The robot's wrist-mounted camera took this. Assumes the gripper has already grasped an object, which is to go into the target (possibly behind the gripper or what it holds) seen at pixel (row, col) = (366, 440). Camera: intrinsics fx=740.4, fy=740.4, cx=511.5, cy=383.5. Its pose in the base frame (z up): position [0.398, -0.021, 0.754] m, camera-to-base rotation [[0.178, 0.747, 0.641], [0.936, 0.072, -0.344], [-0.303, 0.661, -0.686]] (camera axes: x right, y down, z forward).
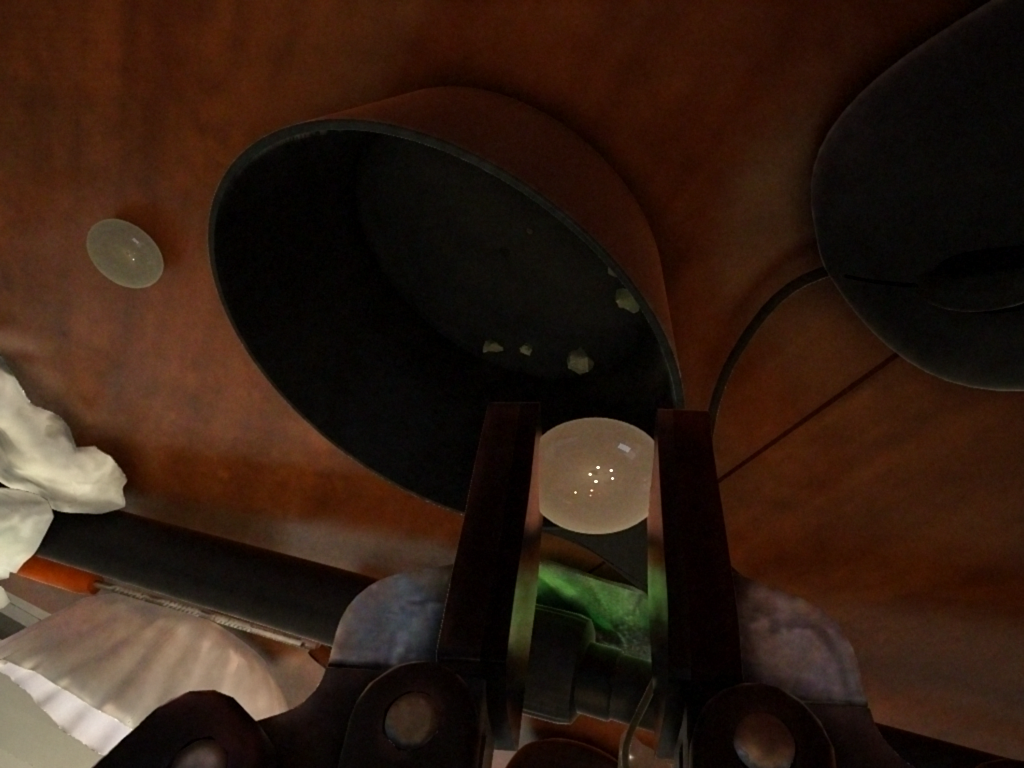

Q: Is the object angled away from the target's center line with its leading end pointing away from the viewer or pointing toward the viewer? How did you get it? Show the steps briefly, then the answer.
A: Leading end at (595,454)
10 mm back along its center line: (594,510)
If it were straight, that would be at (578,508)
The difference has a component of 4.0 px toward the viewer
At about 4.59 px/mm, that's 4.0 / 4.59 = 0.9 mm
Its tail end leans asin(0.9 / 10) = 5° that way, so its leading end points away from the viewer
Answer: Away

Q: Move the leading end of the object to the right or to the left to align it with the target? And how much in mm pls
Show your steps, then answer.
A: Leading end at (595,454), target at (440,366)
Gap along the axis ≈ 19.0 mm
Pushed straight in, it lands at (622,368)
Its miss has a component of 166.6 px to the right
Scale that way ≈ 5.89 px/mm
Offset = 166.6 / 5.89 = 28.3 mm
Answer: 28.3 mm left

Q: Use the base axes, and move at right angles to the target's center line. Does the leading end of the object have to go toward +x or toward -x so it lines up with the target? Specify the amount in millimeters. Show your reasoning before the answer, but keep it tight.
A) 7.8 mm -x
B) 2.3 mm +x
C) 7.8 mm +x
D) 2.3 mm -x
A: Move to the right ≈ -28.3 mm, along [0.46, 0.89, 0.00]
Move away from the viewer ≈ 17.2 mm, along [0.89, -0.46, 0.00]
x: -28.3 × 0.46 + 17.2 × 0.89 = 2.3 mm
Answer: B

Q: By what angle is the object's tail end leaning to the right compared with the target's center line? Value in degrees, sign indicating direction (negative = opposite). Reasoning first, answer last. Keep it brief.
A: Leading end at (595,454)
10 mm back along its center line: (594,510)
If it were straight, that would be at (578,508)
The difference has a component of 14.1 px to the right
At about 7.48 px/mm, that's 14.1 / 7.48 = 1.9 mm
Its tail end leans asin(1.9 / 10) = 11° that way, so its leading end points to the left
Answer: 11

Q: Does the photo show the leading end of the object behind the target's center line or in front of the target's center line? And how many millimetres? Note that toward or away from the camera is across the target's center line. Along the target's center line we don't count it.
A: 17.2 mm in front

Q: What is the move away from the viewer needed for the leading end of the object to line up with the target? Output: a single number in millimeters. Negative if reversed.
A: 17.2

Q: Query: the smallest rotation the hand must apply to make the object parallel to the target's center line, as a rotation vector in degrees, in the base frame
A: [12, -1, 0]

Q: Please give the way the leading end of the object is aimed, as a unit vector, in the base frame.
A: [-0.01, -0.21, -0.98]
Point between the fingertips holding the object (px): (595,456)
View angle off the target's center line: 48°
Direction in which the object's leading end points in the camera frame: [0.10, -0.67, 0.74]
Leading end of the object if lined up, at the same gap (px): (396,442)
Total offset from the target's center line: 33.1 mm
